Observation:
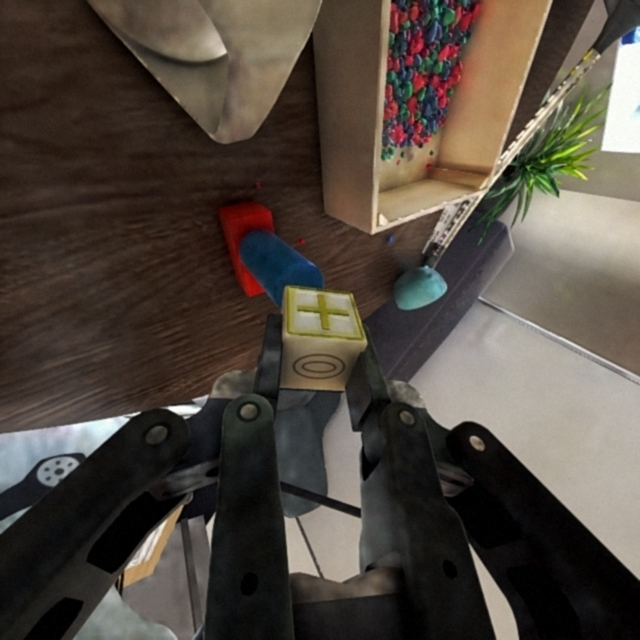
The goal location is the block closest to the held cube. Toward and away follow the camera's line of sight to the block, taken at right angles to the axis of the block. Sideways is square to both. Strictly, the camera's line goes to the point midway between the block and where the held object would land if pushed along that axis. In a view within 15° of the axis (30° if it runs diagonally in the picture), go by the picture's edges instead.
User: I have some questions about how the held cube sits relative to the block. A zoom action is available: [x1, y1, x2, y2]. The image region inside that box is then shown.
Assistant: [210, 190, 400, 380]
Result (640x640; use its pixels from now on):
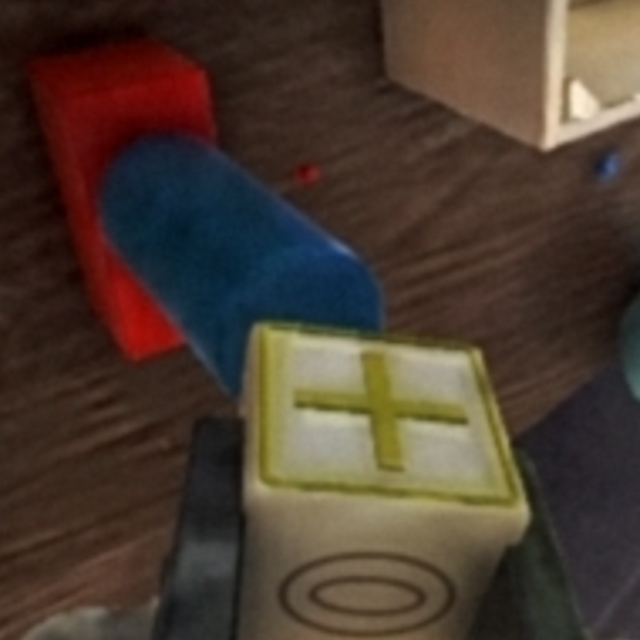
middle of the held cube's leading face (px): [347, 421]
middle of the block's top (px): [306, 338]
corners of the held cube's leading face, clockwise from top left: [252, 309], [482, 341], [424, 510], [227, 491]
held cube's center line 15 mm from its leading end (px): [353, 498]
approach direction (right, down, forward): [-0.52, -0.53, 0.67]
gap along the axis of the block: 21.5 mm
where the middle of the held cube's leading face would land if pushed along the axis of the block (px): [277, 348]
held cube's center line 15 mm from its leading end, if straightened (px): [408, 483]

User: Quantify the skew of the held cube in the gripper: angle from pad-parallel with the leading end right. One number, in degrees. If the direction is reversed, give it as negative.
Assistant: 0

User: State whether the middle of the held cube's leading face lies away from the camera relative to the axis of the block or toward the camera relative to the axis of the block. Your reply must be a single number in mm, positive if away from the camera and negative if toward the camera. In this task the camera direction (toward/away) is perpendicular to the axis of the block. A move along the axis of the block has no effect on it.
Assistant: -2.9

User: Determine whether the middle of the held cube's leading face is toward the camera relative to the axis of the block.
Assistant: yes

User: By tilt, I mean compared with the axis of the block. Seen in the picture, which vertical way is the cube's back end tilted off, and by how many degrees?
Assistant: Down, 24°

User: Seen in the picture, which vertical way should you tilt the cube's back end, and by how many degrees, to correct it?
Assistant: Up, 24°

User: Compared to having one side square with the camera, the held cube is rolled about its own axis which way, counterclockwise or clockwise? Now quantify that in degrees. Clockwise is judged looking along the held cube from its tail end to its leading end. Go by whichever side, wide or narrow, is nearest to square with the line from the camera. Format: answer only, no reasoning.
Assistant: 14° clockwise

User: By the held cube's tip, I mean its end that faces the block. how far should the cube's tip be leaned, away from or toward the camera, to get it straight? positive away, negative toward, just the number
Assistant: -15°

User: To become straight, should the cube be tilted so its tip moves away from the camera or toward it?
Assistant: It should be tilted so its tip moves toward the camera.
